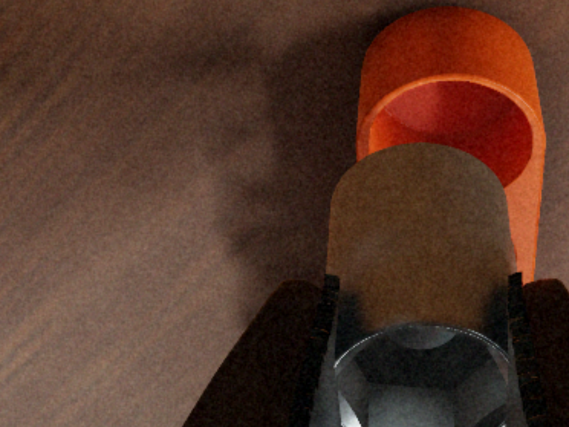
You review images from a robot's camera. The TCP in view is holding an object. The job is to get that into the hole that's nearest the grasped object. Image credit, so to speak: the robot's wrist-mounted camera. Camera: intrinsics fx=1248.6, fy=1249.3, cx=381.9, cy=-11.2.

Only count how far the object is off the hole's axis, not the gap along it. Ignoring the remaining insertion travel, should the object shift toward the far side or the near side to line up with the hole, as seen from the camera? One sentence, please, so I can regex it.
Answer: It should shift toward the far side.
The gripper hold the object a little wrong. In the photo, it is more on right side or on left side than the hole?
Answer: Left side
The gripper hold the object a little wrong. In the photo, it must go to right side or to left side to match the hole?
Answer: Right side
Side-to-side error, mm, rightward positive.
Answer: -3 mm
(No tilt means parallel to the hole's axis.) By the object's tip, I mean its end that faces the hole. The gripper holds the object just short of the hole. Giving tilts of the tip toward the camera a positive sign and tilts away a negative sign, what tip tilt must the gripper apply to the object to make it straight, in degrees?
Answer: +3°
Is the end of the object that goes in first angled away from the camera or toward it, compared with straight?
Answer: away
